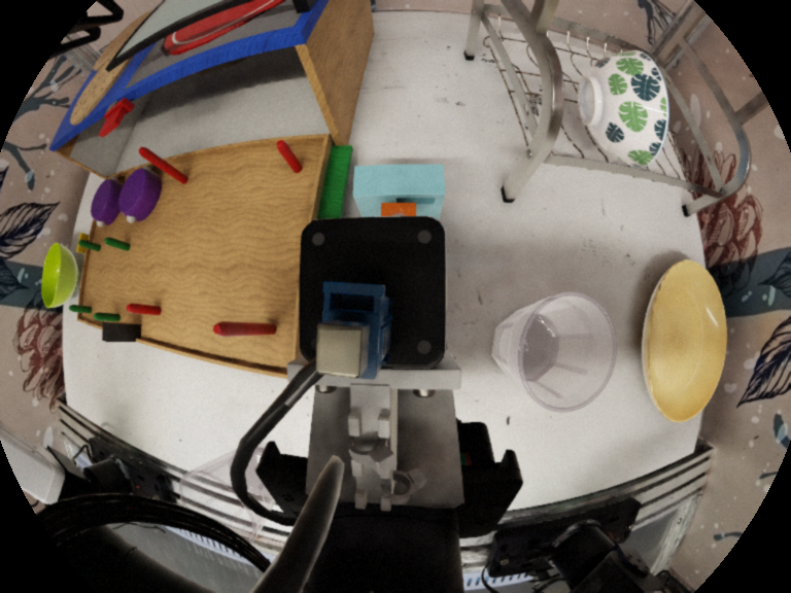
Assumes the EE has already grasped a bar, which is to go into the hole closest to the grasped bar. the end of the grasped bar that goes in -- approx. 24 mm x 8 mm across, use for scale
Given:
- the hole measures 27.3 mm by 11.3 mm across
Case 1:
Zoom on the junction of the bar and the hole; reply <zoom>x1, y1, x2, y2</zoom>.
<zoom>340, 130, 480, 270</zoom>
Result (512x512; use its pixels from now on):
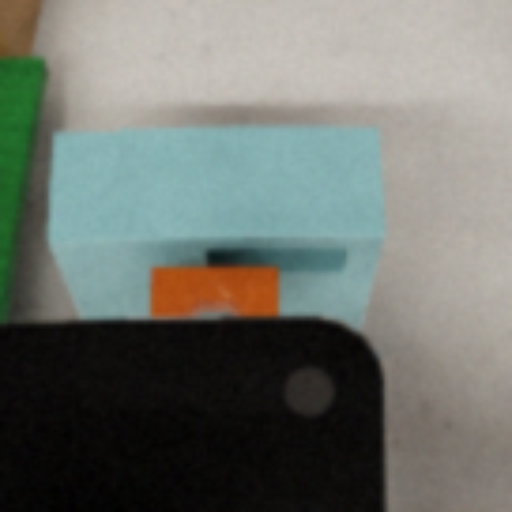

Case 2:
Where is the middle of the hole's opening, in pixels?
(275, 260)

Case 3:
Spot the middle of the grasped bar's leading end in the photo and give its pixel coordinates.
(215, 272)

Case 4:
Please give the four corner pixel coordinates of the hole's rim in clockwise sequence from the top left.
(204, 249), (347, 249), (343, 272), (206, 273)

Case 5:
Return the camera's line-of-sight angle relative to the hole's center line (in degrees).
65°

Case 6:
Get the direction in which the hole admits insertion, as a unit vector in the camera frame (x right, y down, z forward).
[0.00, -0.99, 0.10]

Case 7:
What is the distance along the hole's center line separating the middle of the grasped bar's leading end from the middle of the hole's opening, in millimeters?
3.5 mm

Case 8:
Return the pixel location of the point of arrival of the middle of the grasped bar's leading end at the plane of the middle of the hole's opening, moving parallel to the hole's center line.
(215, 256)

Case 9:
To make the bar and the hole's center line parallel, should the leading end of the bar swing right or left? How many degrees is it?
0°

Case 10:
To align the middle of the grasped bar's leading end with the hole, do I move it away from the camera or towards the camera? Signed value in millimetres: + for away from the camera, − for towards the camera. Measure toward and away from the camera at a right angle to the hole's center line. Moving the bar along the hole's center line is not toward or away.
2.4

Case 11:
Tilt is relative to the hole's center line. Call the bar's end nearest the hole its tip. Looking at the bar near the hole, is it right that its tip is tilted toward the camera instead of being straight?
Yes

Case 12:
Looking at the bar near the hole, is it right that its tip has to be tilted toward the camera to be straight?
No

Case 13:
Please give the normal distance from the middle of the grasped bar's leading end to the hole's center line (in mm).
11.9 mm
